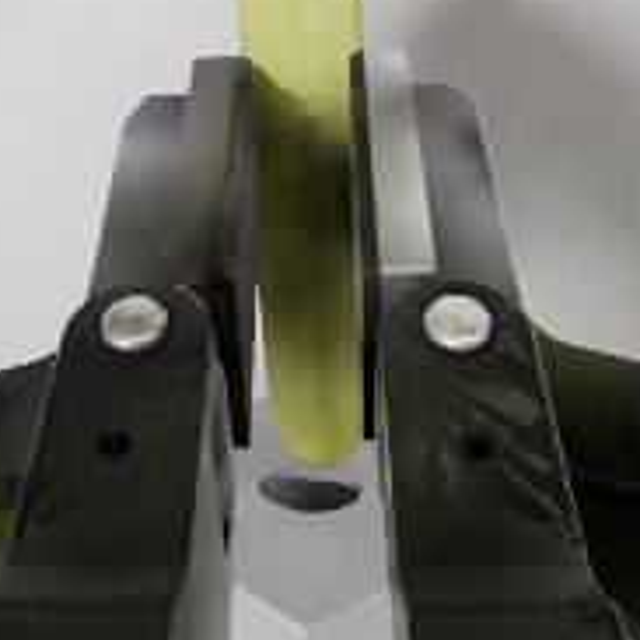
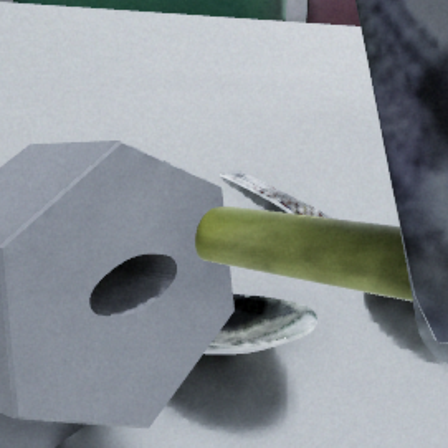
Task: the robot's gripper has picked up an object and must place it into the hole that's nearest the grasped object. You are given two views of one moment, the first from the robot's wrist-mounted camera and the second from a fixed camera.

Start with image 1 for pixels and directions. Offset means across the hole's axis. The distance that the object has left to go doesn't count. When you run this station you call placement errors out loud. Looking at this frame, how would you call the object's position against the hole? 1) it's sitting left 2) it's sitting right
2
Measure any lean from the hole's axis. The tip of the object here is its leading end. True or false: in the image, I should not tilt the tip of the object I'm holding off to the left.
False
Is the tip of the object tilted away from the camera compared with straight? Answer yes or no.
no
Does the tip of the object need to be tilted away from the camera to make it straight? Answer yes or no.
yes
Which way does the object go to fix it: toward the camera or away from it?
Away from the camera, 9.3 mm.
